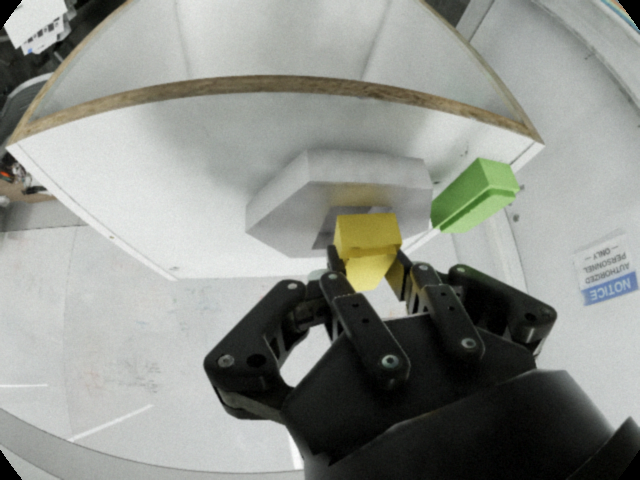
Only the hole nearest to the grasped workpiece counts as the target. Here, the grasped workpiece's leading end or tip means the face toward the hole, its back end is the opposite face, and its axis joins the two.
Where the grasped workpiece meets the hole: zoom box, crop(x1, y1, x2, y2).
crop(300, 130, 500, 330)
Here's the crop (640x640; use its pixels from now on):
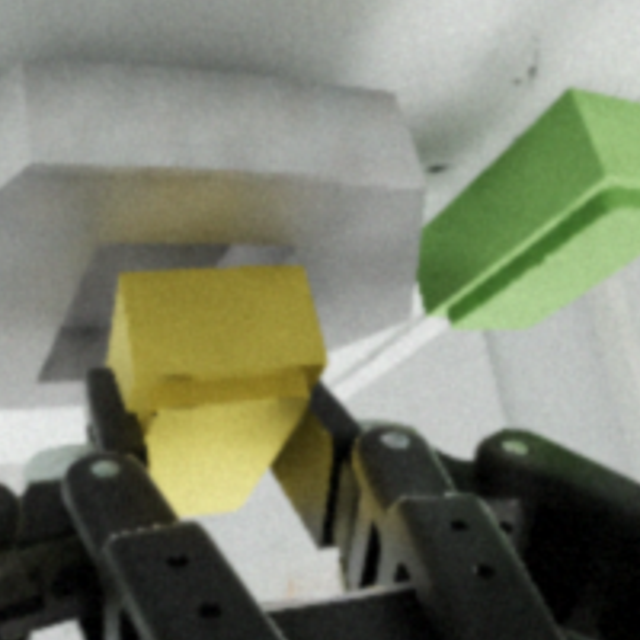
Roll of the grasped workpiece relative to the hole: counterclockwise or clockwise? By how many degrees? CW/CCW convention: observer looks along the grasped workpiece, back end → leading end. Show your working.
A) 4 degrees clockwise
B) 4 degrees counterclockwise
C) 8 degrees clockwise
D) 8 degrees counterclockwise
Across its leading end, its midline runs from (106, 363) to (262, 353)
Matched to the hole, that would run from (108, 358) to (258, 358)
So it's rolled about 8° counterclockwise
So: D
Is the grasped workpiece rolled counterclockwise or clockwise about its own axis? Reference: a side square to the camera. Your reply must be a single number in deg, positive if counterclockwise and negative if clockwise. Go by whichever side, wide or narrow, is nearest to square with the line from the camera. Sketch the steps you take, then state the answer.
Across its leading end, its midline runs from (106, 363) to (262, 353)
Square to the camera, that would run from (107, 372) to (264, 344)
So it's rolled about 13° clockwise
So: -13
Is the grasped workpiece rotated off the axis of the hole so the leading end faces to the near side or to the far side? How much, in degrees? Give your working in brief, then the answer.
If it were straight, the grasped workpiece would be seen about 71° from end-on
It's seen about 63° from end-on
Its back end leans 71 - 63 = 8° to the near side, so its leading end points to the far side
So: 8 degrees to the far side
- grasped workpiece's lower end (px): (185, 358)
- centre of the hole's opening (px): (148, 324)
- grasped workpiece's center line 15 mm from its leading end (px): (197, 427)
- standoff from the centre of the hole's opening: 8.5 mm
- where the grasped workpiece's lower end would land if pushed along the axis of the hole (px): (179, 319)
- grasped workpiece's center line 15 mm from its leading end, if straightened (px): (196, 430)
